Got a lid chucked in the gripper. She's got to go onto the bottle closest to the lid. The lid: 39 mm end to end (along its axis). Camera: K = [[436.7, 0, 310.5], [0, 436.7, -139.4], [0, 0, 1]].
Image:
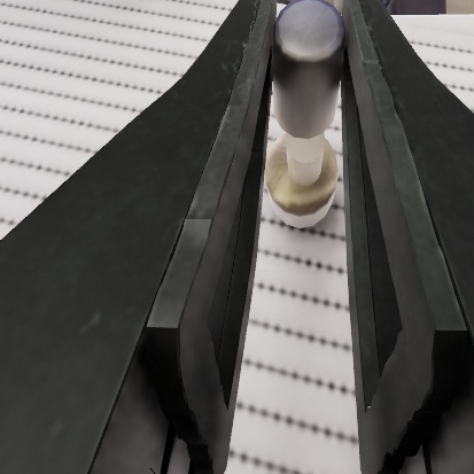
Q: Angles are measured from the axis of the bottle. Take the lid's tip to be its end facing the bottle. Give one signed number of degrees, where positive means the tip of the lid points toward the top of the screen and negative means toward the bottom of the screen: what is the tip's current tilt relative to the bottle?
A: -3.6

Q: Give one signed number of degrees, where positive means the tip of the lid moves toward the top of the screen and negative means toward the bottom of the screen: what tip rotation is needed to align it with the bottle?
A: 3.6

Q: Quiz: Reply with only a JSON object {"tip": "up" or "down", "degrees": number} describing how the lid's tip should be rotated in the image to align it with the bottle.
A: {"tip": "up", "degrees": 3.6}
